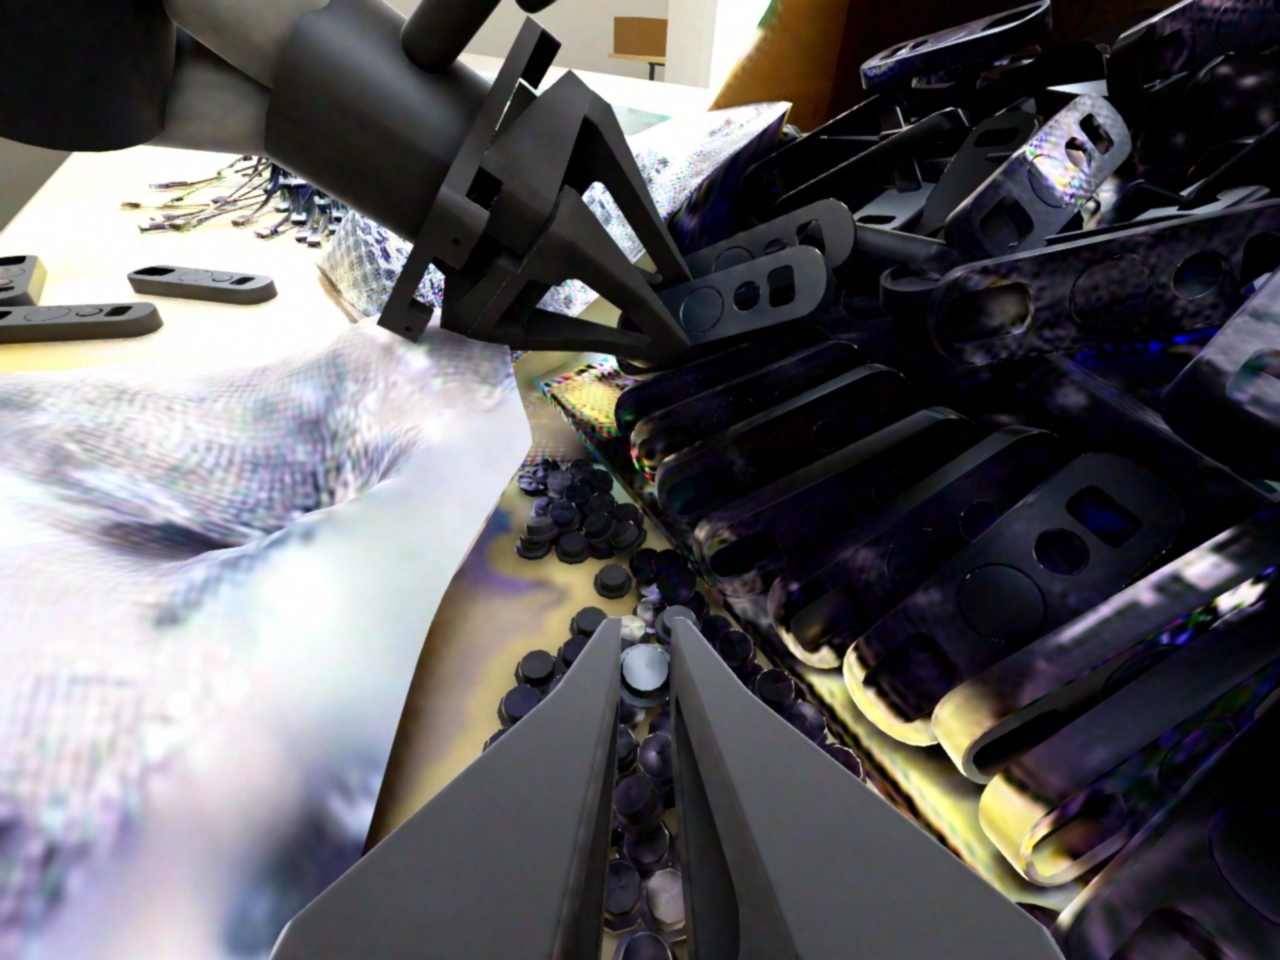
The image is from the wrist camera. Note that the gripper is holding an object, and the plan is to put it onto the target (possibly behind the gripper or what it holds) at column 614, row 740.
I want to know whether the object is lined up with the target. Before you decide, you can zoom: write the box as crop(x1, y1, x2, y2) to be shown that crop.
crop(520, 590, 750, 820)
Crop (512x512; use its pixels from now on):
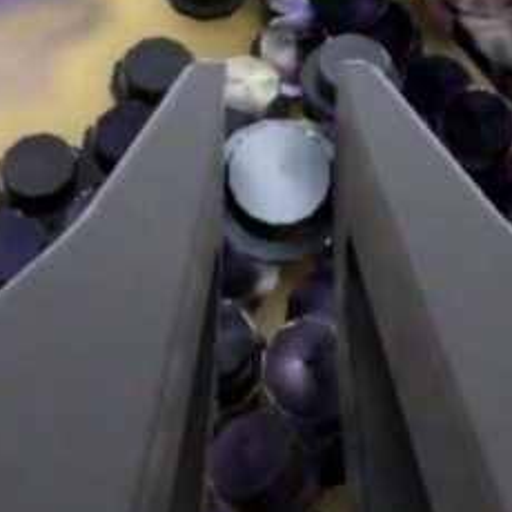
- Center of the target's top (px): (211, 335)
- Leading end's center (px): (277, 193)
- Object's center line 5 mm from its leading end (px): (279, 172)
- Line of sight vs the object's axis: 20°
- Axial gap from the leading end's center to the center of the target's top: 33 mm
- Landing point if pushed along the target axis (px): (261, 366)
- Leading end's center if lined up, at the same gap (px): (218, 160)
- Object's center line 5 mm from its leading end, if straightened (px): (280, 161)

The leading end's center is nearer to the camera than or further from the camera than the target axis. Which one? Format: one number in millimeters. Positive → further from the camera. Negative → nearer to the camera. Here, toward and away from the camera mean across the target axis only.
-3

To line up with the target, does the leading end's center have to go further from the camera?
Yes

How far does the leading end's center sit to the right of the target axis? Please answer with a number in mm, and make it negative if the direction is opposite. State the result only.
6

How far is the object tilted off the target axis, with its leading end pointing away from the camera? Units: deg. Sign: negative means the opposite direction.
13

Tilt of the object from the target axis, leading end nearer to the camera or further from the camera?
Further
